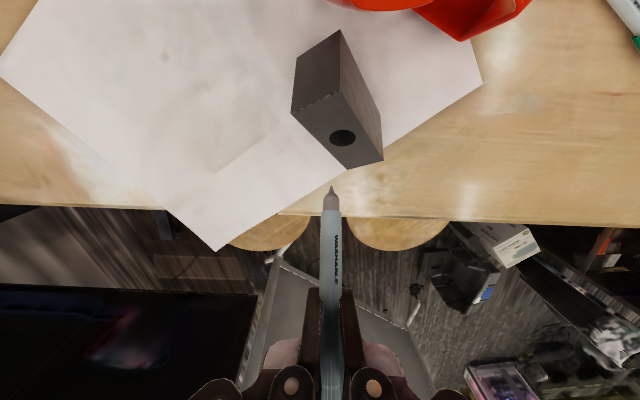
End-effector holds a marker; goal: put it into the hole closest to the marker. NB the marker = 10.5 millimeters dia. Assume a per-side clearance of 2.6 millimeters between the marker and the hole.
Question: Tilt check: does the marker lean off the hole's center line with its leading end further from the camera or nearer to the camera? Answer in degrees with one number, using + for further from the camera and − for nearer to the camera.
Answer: -3

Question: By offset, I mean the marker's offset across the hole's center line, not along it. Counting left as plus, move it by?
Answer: -5.8 mm

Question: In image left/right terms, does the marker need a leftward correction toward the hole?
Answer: No

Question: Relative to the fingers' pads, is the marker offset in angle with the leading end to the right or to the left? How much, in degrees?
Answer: 0 deg

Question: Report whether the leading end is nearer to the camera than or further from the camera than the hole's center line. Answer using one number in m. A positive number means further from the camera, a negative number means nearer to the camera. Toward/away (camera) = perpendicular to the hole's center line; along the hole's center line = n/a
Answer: -0.0006

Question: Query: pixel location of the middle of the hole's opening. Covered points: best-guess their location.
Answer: [342, 138]

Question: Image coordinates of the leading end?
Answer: [331, 185]

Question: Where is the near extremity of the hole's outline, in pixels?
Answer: [342, 129]

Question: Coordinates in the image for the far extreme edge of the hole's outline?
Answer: [341, 146]

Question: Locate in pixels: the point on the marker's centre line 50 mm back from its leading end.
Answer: [330, 286]

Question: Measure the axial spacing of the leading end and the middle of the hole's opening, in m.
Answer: 0.0308 m

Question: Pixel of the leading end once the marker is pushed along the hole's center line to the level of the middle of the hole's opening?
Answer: [332, 138]

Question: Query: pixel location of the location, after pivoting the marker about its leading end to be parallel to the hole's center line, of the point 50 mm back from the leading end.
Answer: [329, 287]
